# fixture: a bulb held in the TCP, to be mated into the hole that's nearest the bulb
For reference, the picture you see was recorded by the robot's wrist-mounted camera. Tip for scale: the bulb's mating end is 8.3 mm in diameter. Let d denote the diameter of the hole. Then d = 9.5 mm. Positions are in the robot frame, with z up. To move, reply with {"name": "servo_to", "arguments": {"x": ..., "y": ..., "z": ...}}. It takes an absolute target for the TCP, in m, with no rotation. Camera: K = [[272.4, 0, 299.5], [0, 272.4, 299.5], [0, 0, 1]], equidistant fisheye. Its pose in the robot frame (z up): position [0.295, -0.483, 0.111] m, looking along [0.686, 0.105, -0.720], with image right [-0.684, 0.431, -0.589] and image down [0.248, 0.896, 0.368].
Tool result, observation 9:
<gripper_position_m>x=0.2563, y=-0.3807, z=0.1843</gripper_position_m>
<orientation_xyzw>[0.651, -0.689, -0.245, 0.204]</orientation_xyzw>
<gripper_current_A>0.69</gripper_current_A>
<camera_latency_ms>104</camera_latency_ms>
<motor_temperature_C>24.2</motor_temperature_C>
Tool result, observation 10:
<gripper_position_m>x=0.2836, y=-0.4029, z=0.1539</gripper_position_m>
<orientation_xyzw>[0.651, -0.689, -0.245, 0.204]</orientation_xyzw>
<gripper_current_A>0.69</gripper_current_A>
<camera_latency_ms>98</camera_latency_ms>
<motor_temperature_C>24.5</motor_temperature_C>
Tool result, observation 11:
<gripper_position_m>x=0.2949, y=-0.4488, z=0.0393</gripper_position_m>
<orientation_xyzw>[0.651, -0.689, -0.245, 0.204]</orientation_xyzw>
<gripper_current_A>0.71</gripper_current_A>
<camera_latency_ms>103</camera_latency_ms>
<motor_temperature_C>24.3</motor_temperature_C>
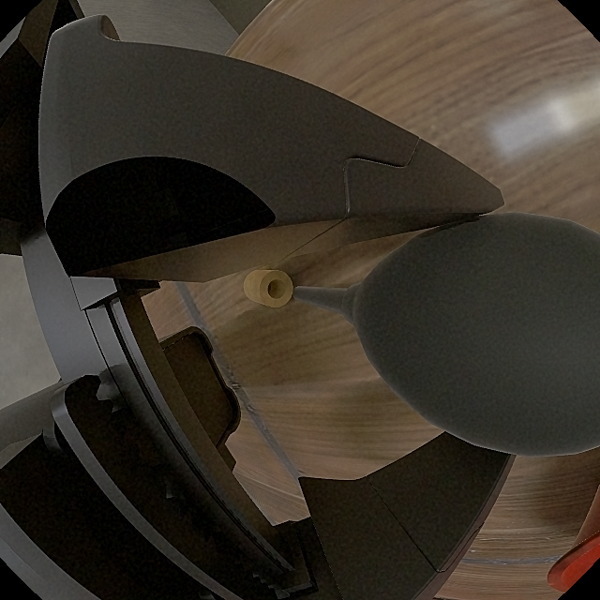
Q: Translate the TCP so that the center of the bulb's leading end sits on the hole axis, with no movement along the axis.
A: {"name": "servo_to", "arguments": {"x": 0.2960, "y": -0.4519, "z": 0.0436}}
